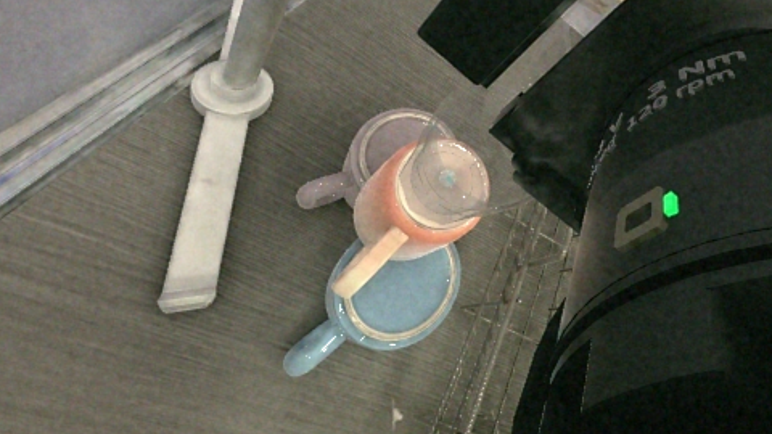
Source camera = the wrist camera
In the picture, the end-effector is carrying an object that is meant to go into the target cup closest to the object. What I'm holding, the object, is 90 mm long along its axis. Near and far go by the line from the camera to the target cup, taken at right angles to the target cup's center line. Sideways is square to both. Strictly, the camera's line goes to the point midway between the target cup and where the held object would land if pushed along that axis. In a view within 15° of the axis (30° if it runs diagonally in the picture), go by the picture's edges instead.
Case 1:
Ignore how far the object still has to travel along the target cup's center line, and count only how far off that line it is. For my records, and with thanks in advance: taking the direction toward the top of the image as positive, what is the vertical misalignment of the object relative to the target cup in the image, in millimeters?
-7.5 mm

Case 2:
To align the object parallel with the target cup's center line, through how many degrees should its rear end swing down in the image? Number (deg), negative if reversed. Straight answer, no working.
-1

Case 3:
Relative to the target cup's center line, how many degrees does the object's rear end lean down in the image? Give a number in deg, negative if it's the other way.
+1

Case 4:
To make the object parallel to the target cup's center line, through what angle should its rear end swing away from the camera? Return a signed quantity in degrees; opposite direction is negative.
+1

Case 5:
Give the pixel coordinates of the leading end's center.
(532, 133)

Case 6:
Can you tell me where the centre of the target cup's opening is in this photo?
(498, 141)

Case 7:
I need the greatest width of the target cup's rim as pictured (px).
124

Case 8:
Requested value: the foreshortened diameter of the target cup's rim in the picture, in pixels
106

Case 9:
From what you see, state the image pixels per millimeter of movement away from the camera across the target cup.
1.4

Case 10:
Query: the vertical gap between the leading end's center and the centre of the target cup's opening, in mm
32.1

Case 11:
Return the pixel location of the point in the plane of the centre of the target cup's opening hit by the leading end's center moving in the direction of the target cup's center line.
(505, 151)
